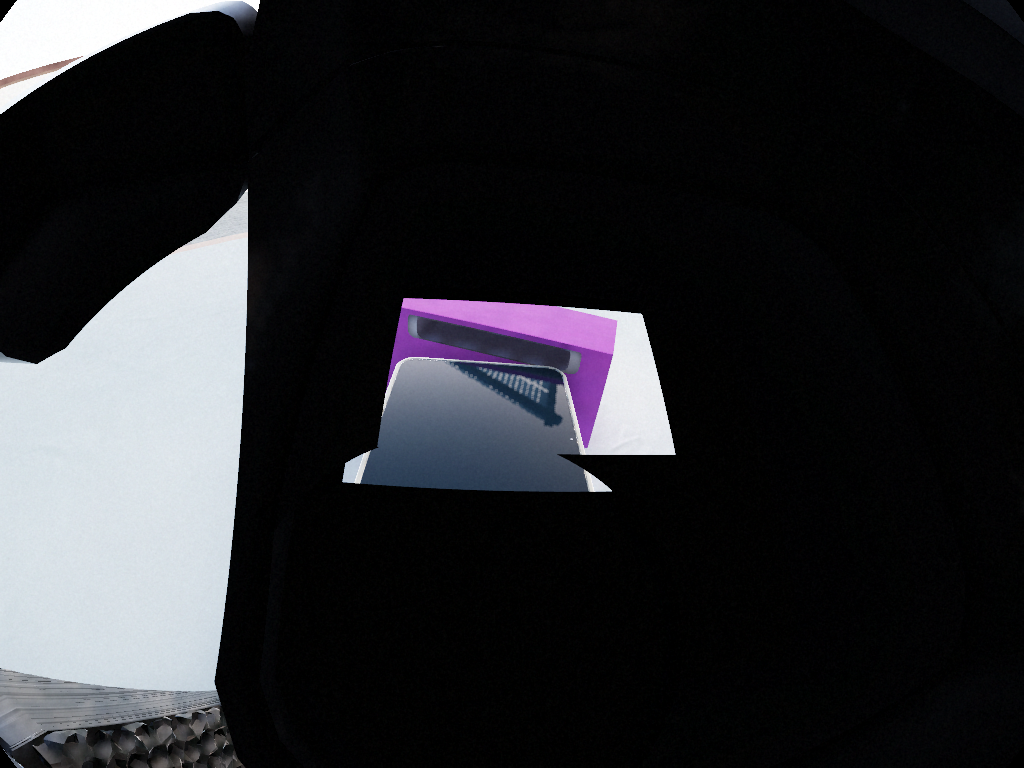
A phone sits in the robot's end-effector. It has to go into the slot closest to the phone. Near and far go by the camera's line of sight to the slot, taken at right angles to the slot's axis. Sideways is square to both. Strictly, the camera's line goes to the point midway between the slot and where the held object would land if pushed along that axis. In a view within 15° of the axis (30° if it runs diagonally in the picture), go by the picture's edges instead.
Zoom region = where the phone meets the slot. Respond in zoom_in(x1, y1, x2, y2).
zoom_in(330, 250, 680, 600)
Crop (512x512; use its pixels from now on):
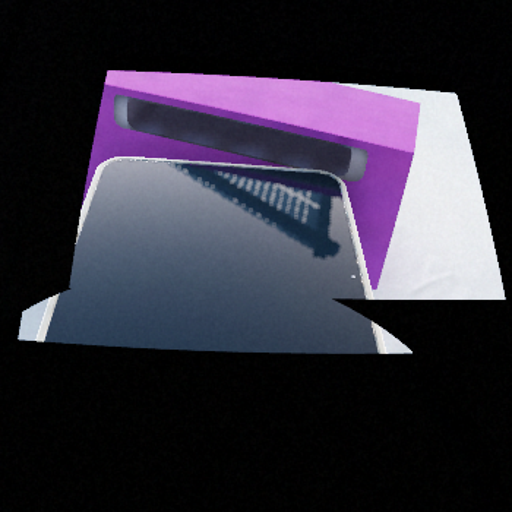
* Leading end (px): (221, 174)
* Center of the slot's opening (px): (233, 136)
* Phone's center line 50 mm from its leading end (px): (215, 273)
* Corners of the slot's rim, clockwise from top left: (127, 98), (353, 149), (346, 178), (127, 126)
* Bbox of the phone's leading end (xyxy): [113, 154, 330, 194]
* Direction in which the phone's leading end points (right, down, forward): [-0.03, -0.54, 0.84]
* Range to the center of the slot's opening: 21.3 cm
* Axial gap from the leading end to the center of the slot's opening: 13 mm
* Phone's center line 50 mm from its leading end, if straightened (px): (160, 261)
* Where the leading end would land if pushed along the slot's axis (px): (233, 157)
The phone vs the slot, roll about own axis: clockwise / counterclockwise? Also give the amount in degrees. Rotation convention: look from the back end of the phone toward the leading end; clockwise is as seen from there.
Counterclockwise, 1°
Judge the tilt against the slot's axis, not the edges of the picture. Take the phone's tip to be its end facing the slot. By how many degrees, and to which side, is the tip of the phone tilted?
16° to the left
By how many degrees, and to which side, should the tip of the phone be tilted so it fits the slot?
16° to the right
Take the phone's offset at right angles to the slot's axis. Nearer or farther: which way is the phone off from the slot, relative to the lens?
Farther
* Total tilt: 17°
